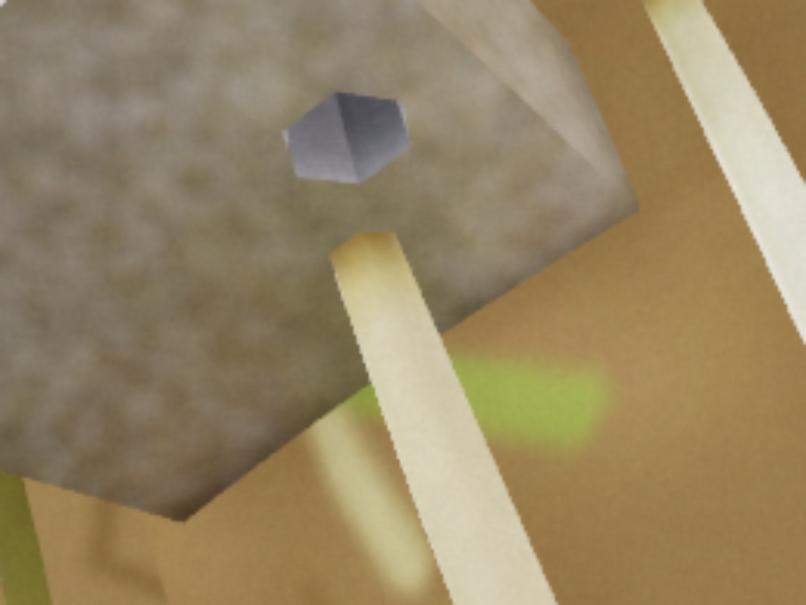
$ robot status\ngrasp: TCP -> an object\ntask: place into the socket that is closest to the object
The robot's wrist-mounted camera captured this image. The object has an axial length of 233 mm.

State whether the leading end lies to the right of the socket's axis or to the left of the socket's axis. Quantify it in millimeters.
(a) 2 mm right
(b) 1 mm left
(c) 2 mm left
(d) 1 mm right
b

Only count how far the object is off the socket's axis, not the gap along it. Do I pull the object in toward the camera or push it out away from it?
Push it out away from the camera, 2 mm.

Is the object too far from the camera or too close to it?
Too close to the camera, by 2 mm.

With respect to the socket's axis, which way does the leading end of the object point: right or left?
Left

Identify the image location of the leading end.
[364, 254]

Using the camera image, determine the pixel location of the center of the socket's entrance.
[348, 139]

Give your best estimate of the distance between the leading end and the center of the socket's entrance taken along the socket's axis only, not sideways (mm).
11 mm

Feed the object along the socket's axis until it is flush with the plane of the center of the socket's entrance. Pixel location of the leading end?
[330, 120]

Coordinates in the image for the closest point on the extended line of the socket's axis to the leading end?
[383, 273]

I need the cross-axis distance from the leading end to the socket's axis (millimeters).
2 mm
